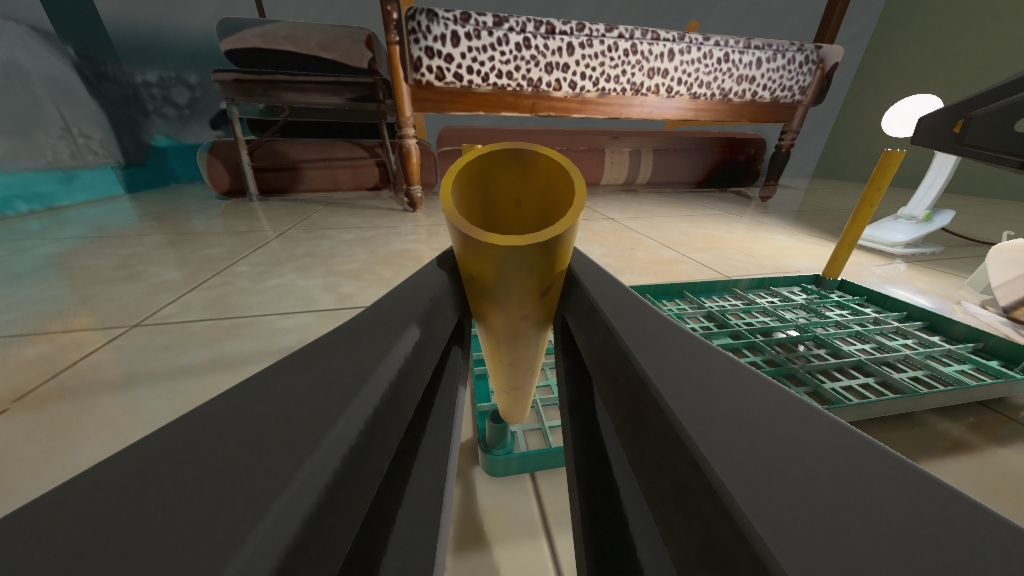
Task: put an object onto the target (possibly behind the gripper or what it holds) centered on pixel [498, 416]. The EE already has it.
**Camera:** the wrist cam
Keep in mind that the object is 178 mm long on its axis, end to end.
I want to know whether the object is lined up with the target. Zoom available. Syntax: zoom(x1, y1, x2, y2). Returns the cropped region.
zoom(430, 320, 590, 480)
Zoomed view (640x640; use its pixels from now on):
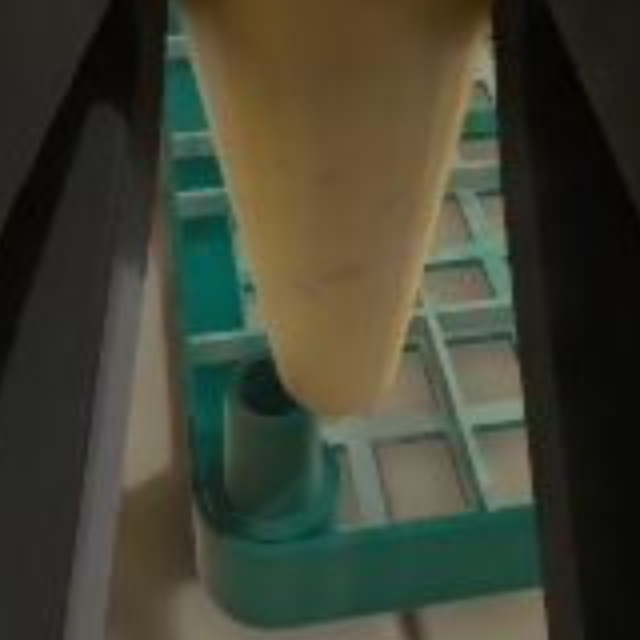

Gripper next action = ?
Swing the object's tail end 33.4° away from the viewer, pivoting on its leading end. Move the object 10 mm to the left and 1 mm away from the viewer. Then push it straight on.

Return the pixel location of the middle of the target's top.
(272, 385)

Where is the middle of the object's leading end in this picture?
(336, 350)

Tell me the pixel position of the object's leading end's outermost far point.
(335, 286)

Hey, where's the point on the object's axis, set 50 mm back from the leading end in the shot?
(336, 283)

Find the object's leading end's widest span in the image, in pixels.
131 px

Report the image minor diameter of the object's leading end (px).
123 px

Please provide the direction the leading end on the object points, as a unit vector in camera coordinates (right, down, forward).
[0.01, 0.50, 0.86]

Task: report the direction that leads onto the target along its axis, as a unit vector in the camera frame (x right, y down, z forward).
[-0.02, 0.89, 0.45]

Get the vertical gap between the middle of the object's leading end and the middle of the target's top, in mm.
10 mm

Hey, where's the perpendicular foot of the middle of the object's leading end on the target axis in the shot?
(272, 343)

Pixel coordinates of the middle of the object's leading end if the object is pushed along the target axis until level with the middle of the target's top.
(335, 393)
